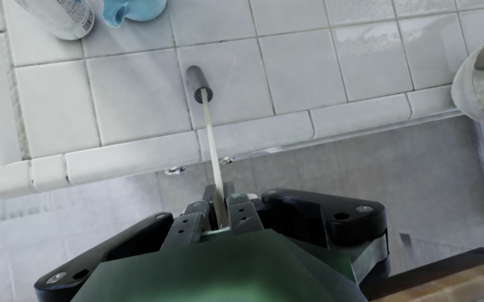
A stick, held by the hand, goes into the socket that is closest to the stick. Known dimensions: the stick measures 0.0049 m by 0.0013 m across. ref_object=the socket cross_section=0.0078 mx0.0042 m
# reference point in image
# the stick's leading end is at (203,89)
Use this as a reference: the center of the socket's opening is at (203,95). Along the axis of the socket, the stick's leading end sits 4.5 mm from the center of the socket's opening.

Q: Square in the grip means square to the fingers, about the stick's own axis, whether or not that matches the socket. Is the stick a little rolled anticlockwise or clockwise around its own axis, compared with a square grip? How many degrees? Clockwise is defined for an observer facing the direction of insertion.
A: Unclear from this view: probably between 11 degrees clockwise and 44 degrees anticlockwise. I'd look again from closer, or from another side.
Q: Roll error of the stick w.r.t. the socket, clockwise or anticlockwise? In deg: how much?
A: Can't tell exactly from this view: somewhere between 44 degrees clockwise and 11 degrees anticlockwise. I'd look again from closer, or from another side.
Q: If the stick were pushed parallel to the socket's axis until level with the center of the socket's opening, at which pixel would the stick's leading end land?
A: (202,87)
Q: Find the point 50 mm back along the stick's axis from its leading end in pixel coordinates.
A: (208,121)
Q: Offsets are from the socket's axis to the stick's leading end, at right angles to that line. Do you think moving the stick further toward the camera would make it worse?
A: Yes
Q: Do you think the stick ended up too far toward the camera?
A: Yes
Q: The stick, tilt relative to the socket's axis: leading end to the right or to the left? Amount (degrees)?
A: Right, 8 degrees
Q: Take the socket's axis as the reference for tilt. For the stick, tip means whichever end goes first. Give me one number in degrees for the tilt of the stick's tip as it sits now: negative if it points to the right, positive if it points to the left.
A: -8°
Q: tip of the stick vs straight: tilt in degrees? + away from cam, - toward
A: -6°
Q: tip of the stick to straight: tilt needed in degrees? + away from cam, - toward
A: +6°
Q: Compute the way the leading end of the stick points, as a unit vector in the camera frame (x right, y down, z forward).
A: [-0.19, -0.72, 0.66]
